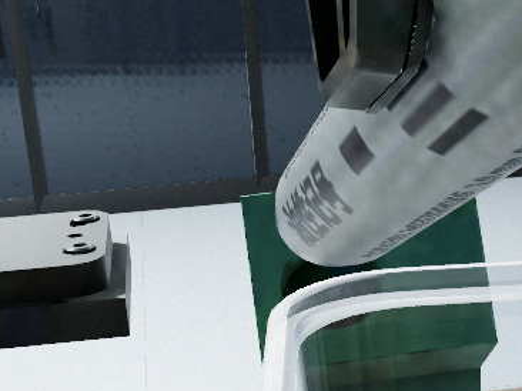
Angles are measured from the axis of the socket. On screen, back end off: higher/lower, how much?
Lower, 6°
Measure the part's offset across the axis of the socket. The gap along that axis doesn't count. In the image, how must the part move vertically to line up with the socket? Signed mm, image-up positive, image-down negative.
+3.1 mm
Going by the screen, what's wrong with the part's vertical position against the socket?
It's low
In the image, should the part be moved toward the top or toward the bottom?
Top
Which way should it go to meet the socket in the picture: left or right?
Left
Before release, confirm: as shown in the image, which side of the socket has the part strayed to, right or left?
Right
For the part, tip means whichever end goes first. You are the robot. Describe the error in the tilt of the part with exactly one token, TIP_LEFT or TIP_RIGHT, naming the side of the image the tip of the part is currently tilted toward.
TIP_LEFT
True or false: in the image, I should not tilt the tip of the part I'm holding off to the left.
True
